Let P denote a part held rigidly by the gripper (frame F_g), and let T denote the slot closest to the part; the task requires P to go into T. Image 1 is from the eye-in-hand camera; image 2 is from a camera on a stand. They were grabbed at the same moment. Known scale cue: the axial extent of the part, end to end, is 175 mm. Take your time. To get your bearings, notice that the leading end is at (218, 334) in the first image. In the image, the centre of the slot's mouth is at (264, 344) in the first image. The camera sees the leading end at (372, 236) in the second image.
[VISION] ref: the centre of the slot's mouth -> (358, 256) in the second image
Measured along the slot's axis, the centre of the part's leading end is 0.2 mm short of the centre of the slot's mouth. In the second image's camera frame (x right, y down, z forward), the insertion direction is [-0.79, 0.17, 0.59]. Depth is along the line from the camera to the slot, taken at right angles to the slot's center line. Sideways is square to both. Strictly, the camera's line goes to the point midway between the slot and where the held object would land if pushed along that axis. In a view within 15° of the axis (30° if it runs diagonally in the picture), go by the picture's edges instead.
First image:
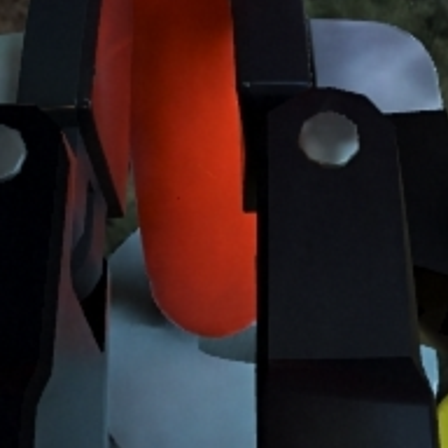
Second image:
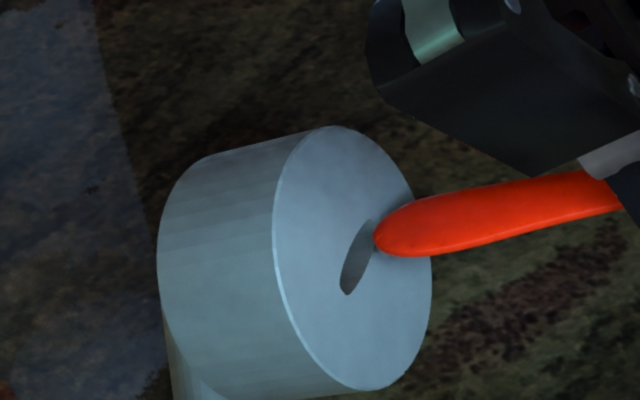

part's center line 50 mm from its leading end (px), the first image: (187, 98)
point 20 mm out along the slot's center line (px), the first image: (292, 284)
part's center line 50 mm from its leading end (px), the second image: (577, 195)
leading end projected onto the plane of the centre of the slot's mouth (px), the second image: (372, 236)
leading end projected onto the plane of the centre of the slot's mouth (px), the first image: (217, 335)
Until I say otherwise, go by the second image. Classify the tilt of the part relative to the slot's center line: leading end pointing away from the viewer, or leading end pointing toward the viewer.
toward
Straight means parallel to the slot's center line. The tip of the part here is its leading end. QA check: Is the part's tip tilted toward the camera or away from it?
The tip is tilted 18° toward the camera.
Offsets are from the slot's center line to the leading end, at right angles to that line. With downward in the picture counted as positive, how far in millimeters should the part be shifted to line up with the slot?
+4.0 mm
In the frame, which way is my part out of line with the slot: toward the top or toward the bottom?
top
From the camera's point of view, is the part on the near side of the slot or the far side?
The far side.
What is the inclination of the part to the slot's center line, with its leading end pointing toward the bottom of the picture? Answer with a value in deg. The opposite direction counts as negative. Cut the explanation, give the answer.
0
